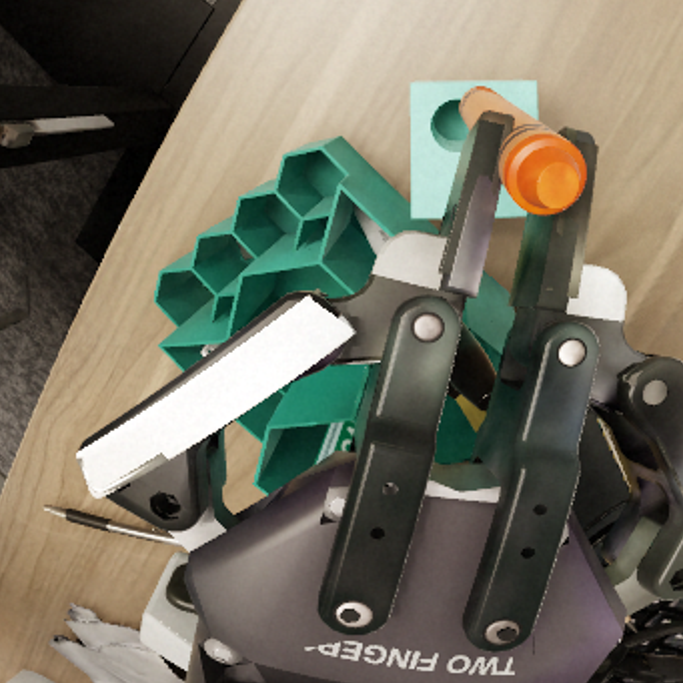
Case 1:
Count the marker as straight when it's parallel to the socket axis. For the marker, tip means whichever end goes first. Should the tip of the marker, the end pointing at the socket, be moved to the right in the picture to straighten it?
Yes
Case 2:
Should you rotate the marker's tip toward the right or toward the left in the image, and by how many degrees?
Toward the right, 3°
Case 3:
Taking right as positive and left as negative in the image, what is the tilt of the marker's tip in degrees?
-3°
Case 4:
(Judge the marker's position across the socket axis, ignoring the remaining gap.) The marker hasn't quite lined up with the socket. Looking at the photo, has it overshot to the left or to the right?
It has overshot to the right.
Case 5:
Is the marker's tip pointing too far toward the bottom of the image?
No
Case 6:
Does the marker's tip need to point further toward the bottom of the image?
Yes
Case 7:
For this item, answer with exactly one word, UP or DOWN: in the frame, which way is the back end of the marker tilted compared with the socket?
DOWN
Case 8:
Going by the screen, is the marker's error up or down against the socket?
The error is up on the screen.
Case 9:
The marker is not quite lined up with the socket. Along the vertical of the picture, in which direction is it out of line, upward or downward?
Upward
